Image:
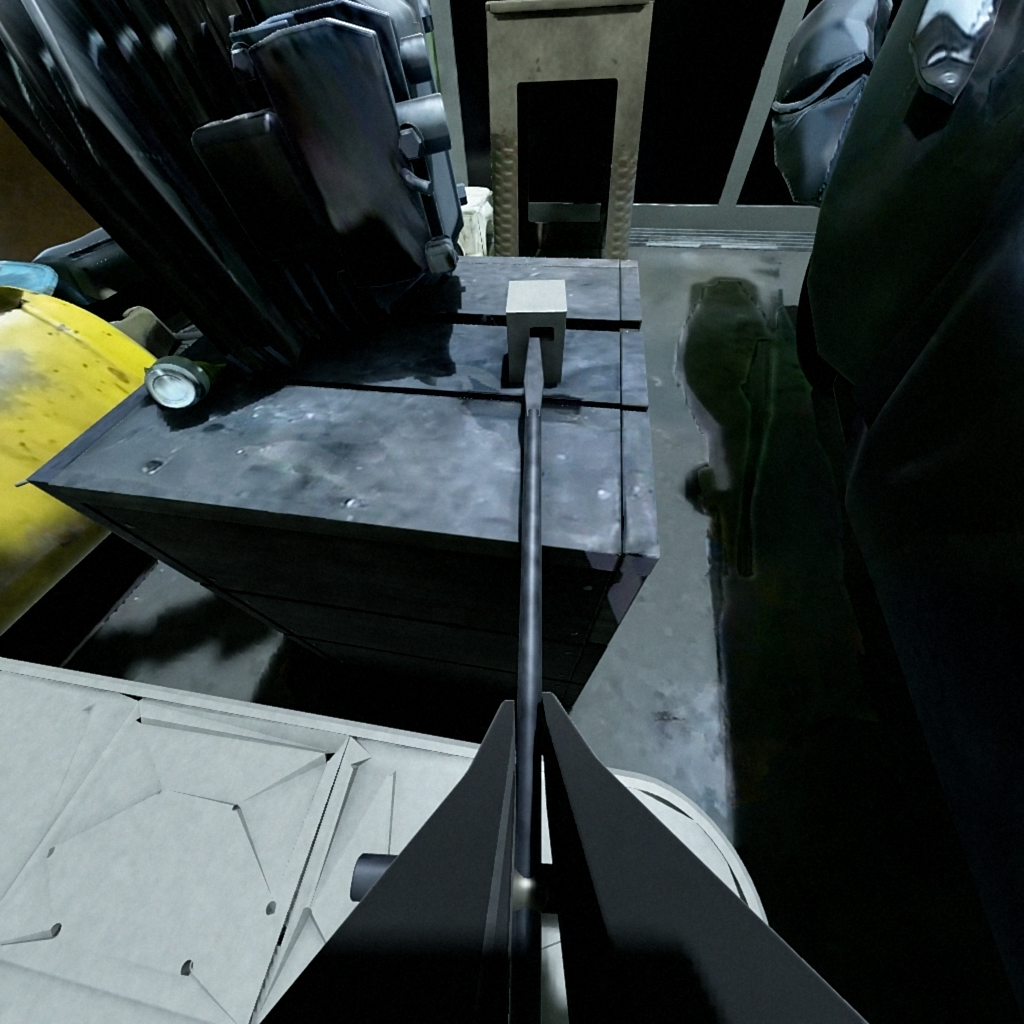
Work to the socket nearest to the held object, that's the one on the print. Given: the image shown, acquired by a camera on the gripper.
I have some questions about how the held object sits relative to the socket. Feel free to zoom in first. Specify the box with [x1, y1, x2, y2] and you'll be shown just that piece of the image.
[470, 300, 570, 400]
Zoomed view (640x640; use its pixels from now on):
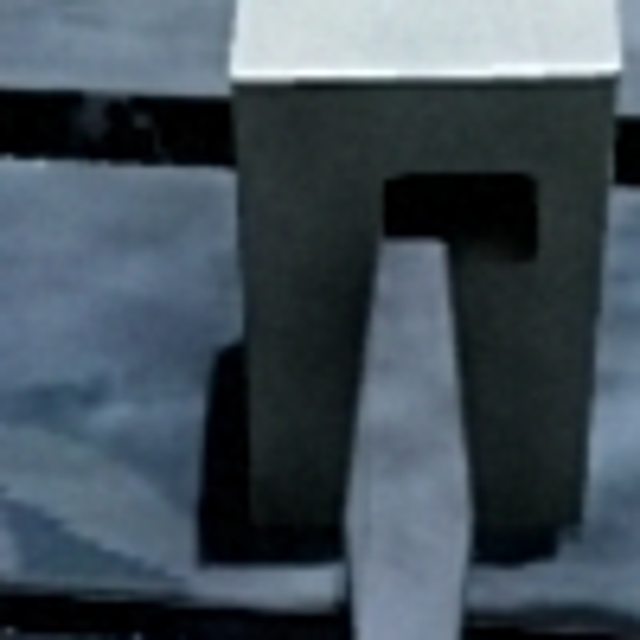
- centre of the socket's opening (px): (460,221)
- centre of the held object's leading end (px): (411,244)
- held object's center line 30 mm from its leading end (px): (408,530)
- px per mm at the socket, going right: 13.1
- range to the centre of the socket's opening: 20.1 cm
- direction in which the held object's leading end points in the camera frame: [0.04, -0.88, 0.46]
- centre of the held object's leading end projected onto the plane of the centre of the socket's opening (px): (411,221)
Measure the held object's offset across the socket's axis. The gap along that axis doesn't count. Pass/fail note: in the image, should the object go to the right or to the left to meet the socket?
To the right
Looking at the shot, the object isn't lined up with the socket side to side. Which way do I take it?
Right
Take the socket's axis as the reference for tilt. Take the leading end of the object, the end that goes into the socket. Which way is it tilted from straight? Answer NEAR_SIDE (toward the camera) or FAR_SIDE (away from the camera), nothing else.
NEAR_SIDE
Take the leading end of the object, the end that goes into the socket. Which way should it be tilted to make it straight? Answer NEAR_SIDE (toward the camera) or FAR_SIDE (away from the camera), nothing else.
FAR_SIDE
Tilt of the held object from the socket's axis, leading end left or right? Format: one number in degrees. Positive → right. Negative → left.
-0.3
